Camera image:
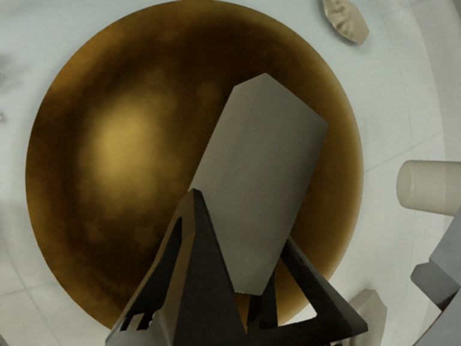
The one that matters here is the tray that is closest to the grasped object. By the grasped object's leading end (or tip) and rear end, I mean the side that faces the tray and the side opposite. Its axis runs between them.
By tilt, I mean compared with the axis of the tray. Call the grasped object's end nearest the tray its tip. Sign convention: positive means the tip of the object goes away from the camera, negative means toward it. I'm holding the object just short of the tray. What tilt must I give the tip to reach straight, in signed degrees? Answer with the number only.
6

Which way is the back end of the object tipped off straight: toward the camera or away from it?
The back end is tipped away from the camera.

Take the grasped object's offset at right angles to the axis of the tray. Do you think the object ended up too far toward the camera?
No

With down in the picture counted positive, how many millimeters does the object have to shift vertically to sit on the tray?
4.2 mm

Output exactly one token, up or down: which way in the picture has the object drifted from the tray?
up
